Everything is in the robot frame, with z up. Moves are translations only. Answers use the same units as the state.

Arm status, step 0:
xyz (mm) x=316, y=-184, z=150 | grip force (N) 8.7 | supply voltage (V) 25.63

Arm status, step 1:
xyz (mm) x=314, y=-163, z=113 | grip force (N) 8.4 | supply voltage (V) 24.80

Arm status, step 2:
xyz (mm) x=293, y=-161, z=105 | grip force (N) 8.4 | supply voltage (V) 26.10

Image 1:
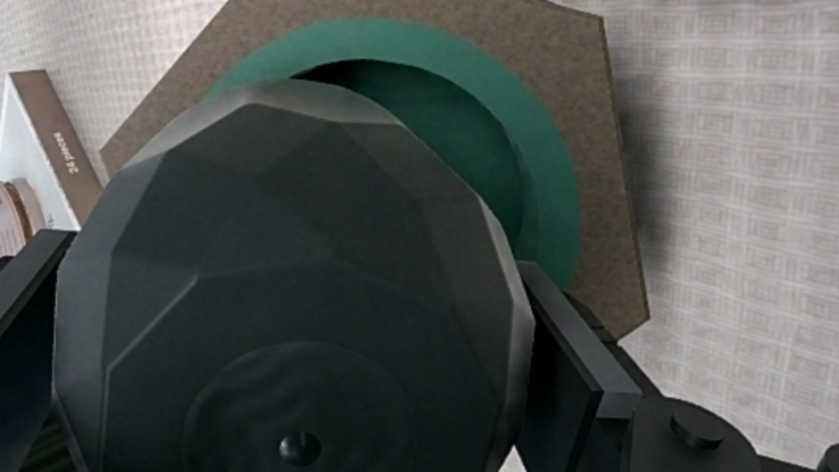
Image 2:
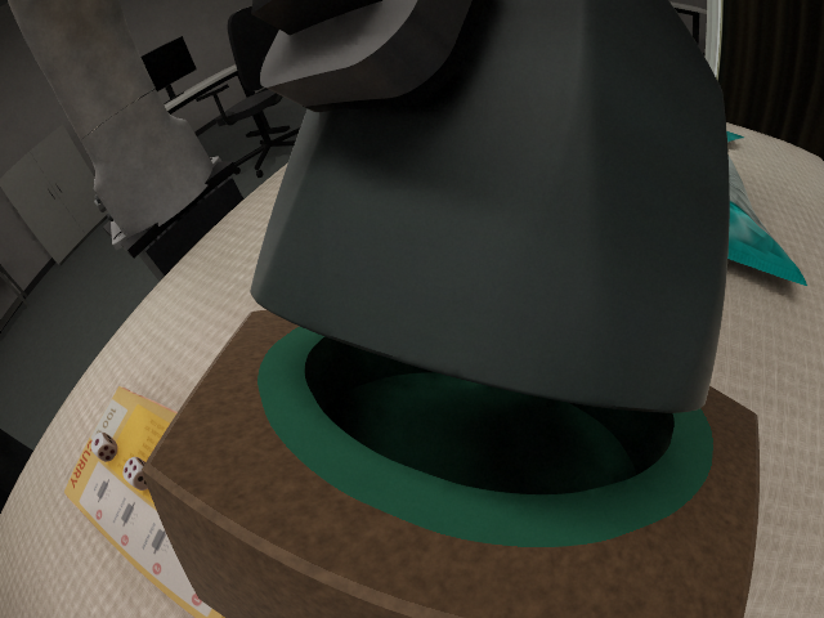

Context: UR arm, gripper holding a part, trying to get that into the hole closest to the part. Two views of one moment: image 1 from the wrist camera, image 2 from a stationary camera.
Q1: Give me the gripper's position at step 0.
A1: x=316, y=-184, z=150

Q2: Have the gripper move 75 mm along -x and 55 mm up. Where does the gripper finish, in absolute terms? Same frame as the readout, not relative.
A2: x=218, y=-161, z=160
